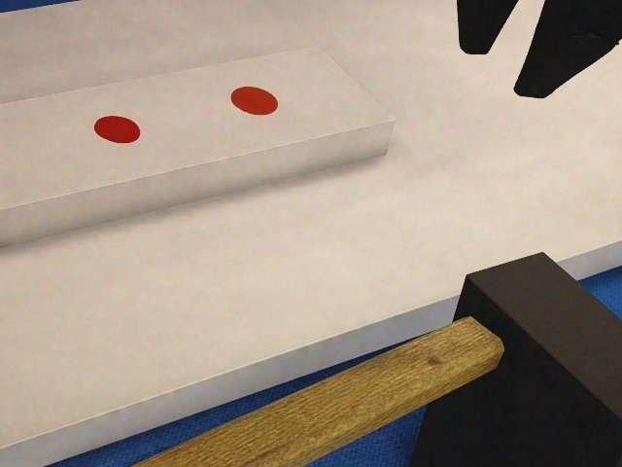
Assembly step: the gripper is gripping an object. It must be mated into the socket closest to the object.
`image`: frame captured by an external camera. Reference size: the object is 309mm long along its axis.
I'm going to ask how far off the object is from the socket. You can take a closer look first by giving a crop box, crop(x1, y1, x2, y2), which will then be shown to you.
crop(300, 120, 610, 430)
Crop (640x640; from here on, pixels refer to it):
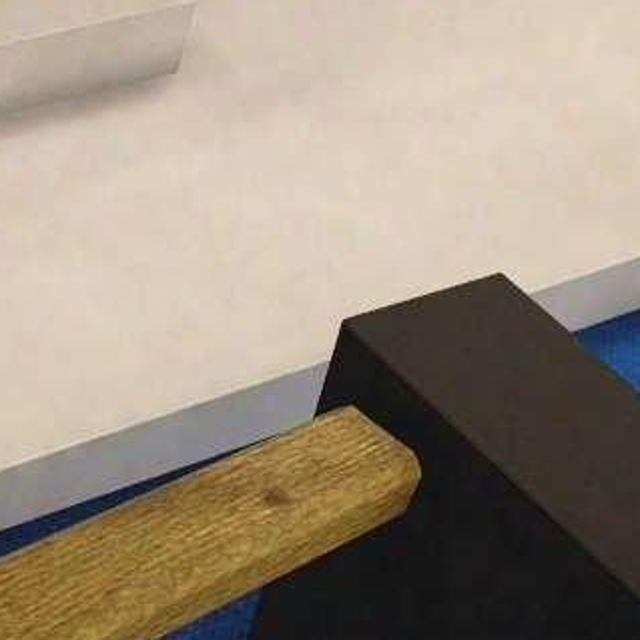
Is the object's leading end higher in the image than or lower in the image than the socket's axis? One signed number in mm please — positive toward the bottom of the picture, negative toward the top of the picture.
-2.6
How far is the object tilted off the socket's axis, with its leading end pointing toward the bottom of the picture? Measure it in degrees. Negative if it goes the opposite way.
-5
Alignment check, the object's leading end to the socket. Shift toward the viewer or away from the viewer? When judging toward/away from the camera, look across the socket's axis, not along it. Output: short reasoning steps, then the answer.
Leading end at (373, 458), socket at (410, 465)
Gap along the axis ≈ 4.0 mm
Pushed straight in, it lands at (395, 451)
Its miss has a component of 10.2 px away from the viewer
Scale that way ≈ 4.47 px/mm
Offset = 10.2 / 4.47 = 2.3 mm
=> toward
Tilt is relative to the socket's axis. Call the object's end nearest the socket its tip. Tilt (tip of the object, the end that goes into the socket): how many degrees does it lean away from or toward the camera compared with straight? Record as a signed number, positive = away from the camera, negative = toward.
8°
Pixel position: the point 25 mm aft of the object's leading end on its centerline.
(256, 515)
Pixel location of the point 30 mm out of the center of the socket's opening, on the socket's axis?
(245, 521)
